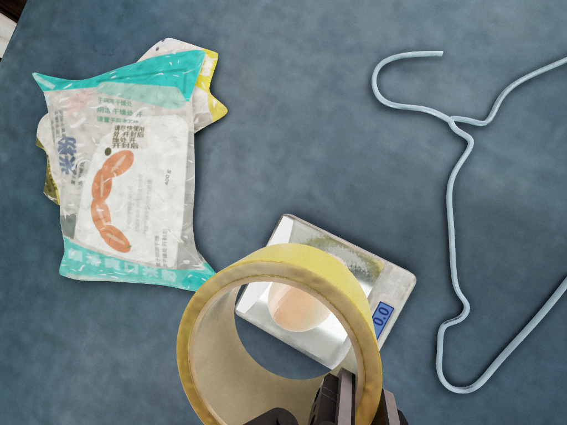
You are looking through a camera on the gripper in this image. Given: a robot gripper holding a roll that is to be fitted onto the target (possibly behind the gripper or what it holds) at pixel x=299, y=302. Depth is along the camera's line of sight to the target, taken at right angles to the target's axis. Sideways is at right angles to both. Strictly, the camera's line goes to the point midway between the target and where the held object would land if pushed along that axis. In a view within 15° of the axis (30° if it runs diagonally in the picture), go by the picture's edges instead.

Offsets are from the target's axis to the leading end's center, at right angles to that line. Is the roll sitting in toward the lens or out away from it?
out

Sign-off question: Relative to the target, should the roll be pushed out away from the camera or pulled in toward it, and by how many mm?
In toward the camera, 9.2 mm

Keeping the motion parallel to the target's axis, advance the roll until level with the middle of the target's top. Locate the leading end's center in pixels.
x=293, y=314

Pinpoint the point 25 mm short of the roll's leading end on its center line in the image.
x=283, y=337

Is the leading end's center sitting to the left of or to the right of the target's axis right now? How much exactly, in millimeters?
0.4 mm left

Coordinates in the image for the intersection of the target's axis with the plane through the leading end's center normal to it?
x=297, y=307

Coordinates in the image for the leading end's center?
x=291, y=319

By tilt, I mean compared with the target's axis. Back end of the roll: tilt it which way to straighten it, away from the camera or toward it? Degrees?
Toward the camera, 6°

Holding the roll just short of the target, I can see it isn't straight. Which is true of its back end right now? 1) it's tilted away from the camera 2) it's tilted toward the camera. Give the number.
1

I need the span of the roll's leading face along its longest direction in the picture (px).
159

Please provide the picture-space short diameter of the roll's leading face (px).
144

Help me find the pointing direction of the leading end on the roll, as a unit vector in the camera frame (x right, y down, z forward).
[0.22, -0.05, 0.97]

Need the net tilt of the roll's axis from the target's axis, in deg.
6
